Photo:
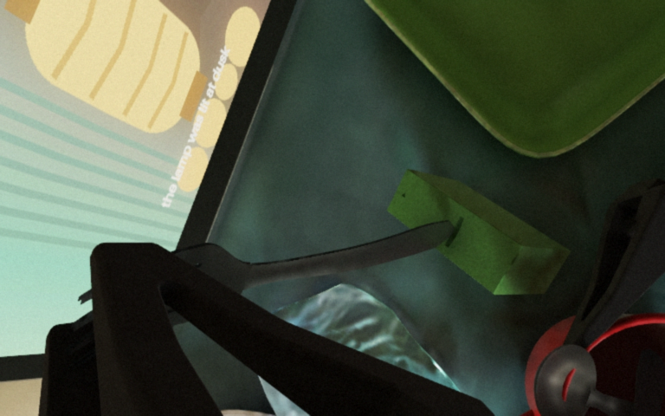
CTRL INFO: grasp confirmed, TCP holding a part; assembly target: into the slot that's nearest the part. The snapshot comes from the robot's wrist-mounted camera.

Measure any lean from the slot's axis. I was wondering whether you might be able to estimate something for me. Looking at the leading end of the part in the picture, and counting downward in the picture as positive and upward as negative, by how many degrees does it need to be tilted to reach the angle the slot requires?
+8°
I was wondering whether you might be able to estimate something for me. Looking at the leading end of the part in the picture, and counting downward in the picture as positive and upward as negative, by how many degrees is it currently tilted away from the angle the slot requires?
-8°
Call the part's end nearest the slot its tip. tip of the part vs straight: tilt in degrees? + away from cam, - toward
+10°
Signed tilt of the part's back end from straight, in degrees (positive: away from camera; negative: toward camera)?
-10°
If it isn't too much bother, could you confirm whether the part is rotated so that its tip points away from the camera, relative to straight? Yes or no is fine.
Yes
